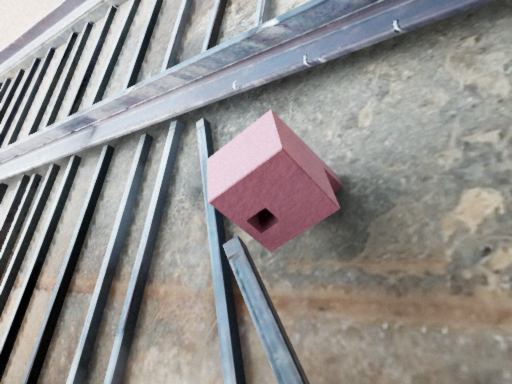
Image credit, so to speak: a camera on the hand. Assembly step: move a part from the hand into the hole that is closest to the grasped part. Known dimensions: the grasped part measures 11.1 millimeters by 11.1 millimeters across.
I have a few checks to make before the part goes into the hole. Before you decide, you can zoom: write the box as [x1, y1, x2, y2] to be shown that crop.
[170, 160, 330, 320]
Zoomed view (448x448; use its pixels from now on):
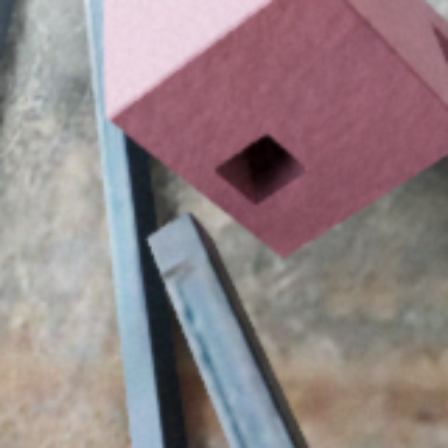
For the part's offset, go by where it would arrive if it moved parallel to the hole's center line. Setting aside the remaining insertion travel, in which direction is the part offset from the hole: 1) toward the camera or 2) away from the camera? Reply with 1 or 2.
2
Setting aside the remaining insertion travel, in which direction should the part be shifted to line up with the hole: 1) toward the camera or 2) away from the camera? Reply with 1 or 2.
1
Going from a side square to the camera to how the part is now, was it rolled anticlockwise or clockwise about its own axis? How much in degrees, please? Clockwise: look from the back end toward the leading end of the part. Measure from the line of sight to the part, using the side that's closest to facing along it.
anticlockwise, 12°
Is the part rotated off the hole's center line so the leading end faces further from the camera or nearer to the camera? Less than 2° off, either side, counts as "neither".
neither
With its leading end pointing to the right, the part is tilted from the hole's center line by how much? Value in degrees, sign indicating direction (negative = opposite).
-13
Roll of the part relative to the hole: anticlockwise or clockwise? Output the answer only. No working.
clockwise
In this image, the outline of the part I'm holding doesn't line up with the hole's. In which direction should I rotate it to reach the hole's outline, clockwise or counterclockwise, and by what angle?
Counterclockwise, 13°.
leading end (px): [179, 236]
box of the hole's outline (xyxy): [212, 133, 309, 205]
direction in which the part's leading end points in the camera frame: [-0.33, -0.57, 0.75]
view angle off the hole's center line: 43°
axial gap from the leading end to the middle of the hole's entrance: 4 mm
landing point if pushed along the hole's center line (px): [178, 223]
